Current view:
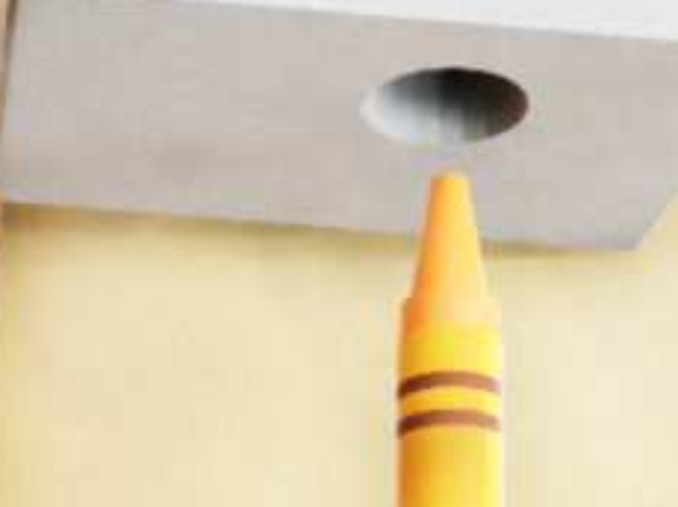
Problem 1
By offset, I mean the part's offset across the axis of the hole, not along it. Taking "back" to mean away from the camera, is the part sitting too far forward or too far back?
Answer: too far back

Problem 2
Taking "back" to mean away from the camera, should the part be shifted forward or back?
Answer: forward

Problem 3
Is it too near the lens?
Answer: No
